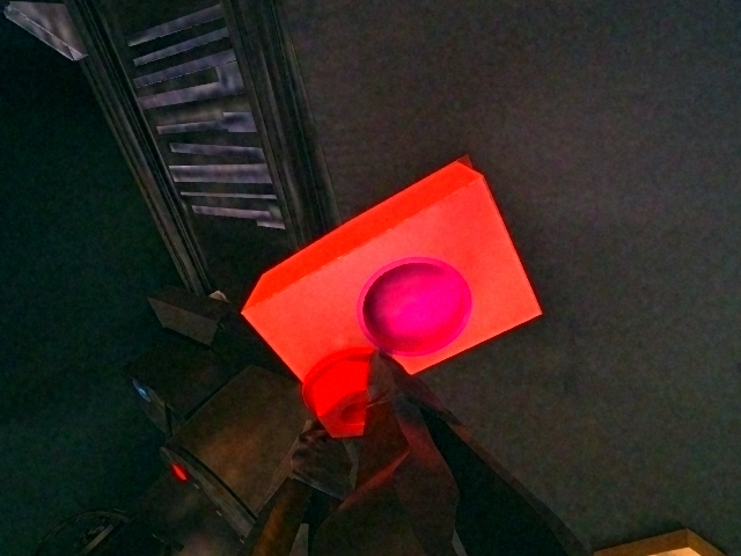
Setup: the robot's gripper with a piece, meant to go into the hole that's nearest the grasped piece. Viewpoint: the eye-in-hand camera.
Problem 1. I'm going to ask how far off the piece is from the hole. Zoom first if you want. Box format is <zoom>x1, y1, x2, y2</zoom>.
<zoom>60, 146, 470, 556</zoom>
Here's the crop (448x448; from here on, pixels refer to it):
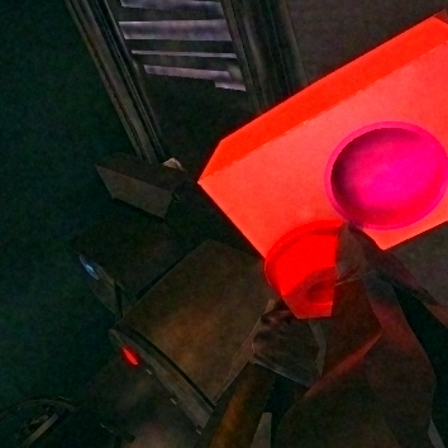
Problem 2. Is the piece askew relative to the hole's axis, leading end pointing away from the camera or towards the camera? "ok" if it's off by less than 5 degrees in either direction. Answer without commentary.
towards
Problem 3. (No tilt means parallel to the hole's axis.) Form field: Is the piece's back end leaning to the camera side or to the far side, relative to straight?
The back end leans 11° to the far side.
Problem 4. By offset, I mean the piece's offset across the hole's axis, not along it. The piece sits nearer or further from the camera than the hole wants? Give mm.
Further, 18.2 mm.
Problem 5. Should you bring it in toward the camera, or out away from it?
In toward the camera
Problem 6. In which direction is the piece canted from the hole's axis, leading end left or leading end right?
left
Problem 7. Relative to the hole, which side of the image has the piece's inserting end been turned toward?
Left
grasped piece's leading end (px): (317, 257)
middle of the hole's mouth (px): (387, 179)
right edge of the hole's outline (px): (443, 173)
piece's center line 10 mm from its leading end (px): (324, 283)
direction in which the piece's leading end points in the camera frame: [-0.24, -0.56, 0.79]
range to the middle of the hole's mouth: 13.1 cm
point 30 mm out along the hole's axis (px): (403, 237)
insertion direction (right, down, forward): [-0.03, -0.43, 0.90]
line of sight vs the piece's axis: 52 degrees
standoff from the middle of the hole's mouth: 13.6 mm
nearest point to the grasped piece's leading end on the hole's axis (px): (393, 202)
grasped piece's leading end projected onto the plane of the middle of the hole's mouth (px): (318, 230)
